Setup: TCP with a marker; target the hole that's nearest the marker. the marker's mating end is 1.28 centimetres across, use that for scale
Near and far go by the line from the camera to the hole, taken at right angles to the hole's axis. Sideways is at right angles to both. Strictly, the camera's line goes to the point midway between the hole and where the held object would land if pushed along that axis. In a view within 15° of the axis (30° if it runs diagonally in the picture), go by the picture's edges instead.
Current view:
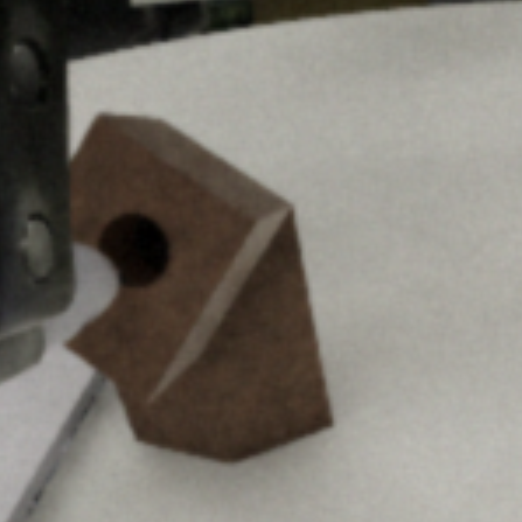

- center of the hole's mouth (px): [133, 250]
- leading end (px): [116, 276]
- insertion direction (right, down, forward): [0.06, 0.05, 1.00]
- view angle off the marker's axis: 24 degrees
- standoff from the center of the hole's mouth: 11.1 mm
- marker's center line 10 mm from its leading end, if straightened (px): [93, 285]
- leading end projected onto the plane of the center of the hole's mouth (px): [139, 266]

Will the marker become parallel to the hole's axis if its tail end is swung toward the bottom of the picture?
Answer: yes

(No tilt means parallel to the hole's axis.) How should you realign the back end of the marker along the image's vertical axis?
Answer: Tilt it down

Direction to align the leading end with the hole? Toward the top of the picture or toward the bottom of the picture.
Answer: up

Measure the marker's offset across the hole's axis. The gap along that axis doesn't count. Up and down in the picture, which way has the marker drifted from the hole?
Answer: Down
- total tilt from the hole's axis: 5 degrees
